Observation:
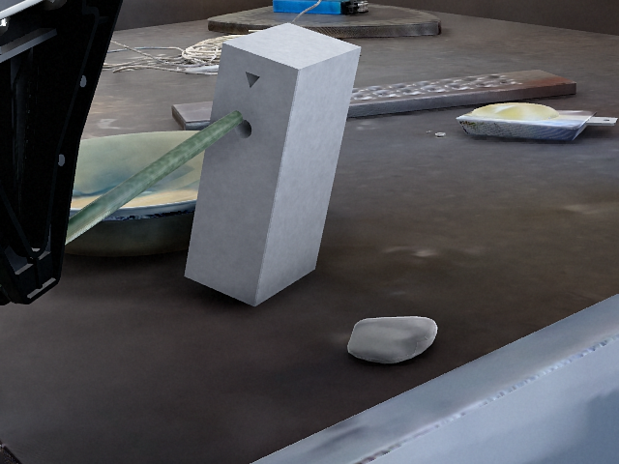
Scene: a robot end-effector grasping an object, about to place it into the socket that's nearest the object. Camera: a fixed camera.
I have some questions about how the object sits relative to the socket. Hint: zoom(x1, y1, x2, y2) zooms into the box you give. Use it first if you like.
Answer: zoom(170, 60, 270, 160)
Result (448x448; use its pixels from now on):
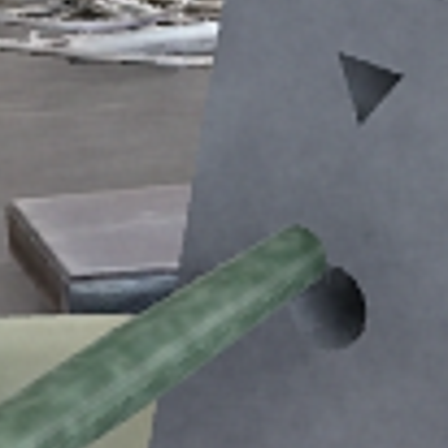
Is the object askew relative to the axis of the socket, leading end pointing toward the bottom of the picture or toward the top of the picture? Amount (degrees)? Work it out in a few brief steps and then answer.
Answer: Leading end at x=308, y=248
30 mm back along its center line: x=51, y=419
If it were straight, that would be at x=47, y=348
The difference has a component of 67.4 px toward the bottom of the picture
At about 16.52 px/mm, that's 67.4 / 16.52 = 4.1 mm
Its back end leans asin(4.1 / 30) = 8° that way, so its leading end points toward the top of the picture
Answer: up, 8°
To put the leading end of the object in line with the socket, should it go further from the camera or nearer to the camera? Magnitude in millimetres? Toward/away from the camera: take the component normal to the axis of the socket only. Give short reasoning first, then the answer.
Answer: Leading end at x=308, y=248, socket at x=327, y=307
Gap along the axis ≈ 3.1 mm
Pushed straight in, it lands at x=333, y=238
Its miss has a component of 31.1 px nearer to the camera
Scale that way ≈ 12.75 px/mm
Offset = 31.1 / 12.75 = 2.4 mm
Answer: further, 2.4 mm
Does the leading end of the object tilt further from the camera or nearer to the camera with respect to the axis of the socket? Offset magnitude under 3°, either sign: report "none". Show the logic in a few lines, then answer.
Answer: If it were straight, the object would be seen about 34° from end-on
It's seen about 38° from end-on
Its back end leans 38 - 34 = 4° further from the camera, so its leading end points nearer to the camera
Answer: nearer
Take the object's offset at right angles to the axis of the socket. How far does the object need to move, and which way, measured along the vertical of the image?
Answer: 4.0 mm toward the bottom
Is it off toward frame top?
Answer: Yes
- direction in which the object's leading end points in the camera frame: [0.48, -0.41, 0.78]
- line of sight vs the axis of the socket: 34°
